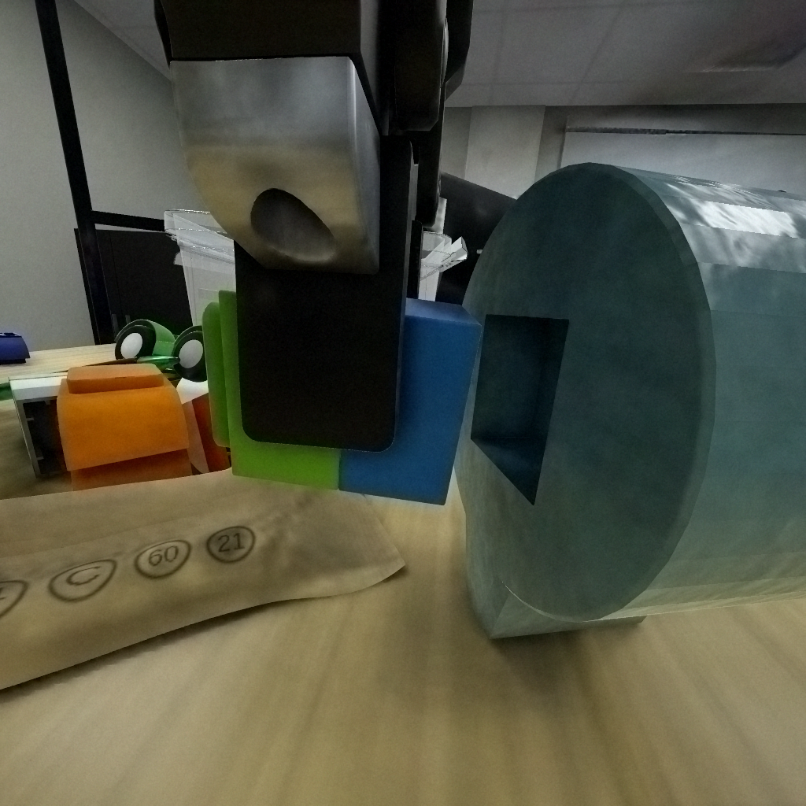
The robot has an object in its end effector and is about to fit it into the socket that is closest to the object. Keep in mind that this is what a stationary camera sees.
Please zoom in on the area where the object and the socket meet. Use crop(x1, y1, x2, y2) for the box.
crop(300, 240, 730, 670)
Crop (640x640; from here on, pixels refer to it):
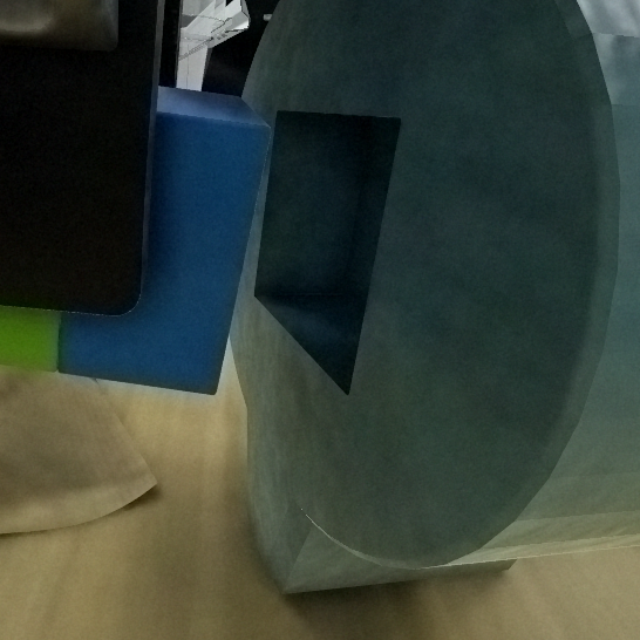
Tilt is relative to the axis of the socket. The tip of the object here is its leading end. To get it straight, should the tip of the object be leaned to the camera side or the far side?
Lean it 11° to the far side.
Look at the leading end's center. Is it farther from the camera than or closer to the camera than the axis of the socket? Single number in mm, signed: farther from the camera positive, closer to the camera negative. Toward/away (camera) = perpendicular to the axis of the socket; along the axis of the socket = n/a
-0.6
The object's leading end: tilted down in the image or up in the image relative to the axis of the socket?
down
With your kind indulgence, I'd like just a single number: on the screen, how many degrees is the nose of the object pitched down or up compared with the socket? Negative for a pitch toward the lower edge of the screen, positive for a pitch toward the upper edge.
-7°
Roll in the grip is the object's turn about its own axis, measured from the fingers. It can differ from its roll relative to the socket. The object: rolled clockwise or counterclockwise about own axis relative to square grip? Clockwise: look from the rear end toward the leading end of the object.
clockwise
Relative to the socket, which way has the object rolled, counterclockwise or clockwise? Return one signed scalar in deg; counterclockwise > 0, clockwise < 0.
-7
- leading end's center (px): [230, 227]
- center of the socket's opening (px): [307, 231]
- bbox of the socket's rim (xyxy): [253, 110, 401, 397]
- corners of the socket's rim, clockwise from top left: [276, 110], [401, 117], [348, 397], [253, 295]
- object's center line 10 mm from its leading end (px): [157, 217]
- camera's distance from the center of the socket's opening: 7.4 cm
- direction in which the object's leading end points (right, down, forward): [0.99, 0.14, -0.01]
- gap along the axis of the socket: 11.6 mm
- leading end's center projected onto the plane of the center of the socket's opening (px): [309, 229]
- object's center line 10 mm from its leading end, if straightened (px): [157, 225]
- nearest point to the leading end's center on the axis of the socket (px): [228, 229]
